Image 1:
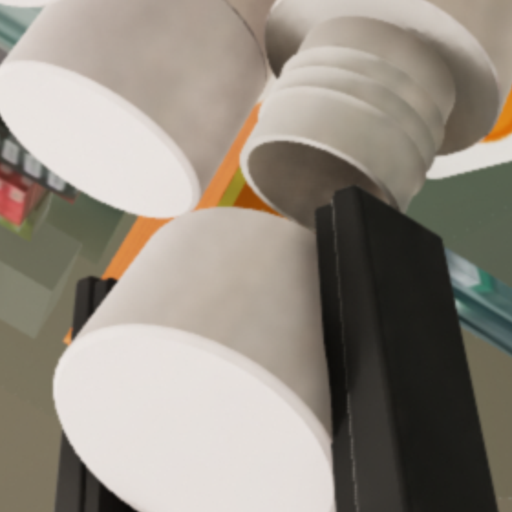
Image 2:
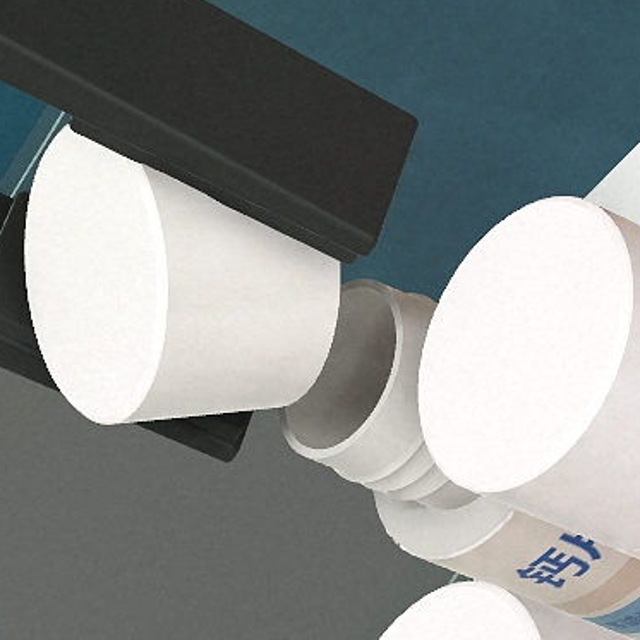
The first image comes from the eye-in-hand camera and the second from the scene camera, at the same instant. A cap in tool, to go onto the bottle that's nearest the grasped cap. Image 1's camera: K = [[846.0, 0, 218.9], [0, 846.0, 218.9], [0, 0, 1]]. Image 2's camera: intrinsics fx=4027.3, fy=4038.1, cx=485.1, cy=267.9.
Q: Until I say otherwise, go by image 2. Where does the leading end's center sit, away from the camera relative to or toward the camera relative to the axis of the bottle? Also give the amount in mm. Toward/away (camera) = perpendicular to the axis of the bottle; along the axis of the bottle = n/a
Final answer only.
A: toward, 0.6 mm
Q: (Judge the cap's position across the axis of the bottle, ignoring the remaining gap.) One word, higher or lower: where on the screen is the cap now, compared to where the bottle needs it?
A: higher
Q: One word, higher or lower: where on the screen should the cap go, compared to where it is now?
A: lower
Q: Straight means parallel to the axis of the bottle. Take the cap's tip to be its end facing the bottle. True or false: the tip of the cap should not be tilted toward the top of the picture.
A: True
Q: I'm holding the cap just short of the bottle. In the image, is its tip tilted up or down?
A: Up
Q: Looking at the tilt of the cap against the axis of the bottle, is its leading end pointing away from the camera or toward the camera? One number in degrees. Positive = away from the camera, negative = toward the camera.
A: -2
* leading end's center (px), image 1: (257, 317)
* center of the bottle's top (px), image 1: (317, 192)
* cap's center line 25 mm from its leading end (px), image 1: (192, 441)
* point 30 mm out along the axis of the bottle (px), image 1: (229, 366)
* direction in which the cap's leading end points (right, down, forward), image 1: [0.37, -0.55, 0.75]
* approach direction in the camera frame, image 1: [0.44, -0.80, 0.41]
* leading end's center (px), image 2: (266, 257)
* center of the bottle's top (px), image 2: (339, 367)
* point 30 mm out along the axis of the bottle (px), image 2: (168, 295)
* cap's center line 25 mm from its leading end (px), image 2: (99, 270)
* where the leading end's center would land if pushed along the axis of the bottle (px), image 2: (369, 302)
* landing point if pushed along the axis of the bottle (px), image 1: (306, 219)
